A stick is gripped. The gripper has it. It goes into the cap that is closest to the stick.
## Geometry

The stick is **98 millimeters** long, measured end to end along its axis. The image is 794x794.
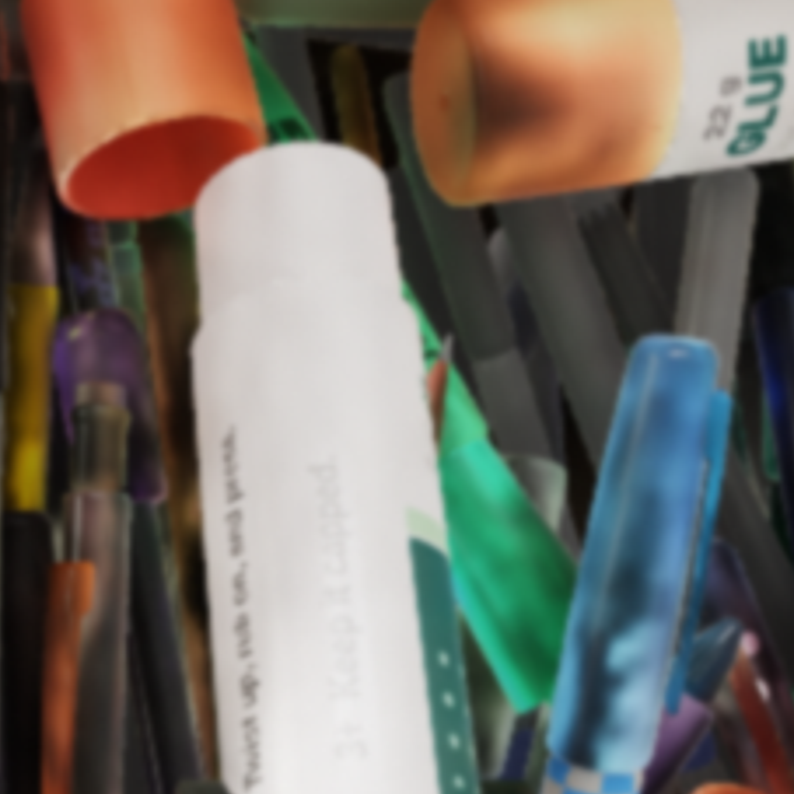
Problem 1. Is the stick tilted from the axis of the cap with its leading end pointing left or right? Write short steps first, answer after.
Leading end at (290, 208)
50 mm back along its center line: (328, 582)
If it were straight, that would be at (388, 603)
The difference has a component of 55.5 px left
At about 8.97 px/mm, that's 55.5 / 8.97 = 6.2 mm
Its tail end leans asin(6.2 / 50) = 7° that way, so its leading end points right
=> Right

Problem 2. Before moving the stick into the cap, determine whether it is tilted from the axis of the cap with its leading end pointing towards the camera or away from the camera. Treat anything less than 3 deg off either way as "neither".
Away
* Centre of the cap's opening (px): (162, 169)
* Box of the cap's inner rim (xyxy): [67, 115, 259, 217]
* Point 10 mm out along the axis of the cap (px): (180, 244)
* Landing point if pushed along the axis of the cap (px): (274, 142)
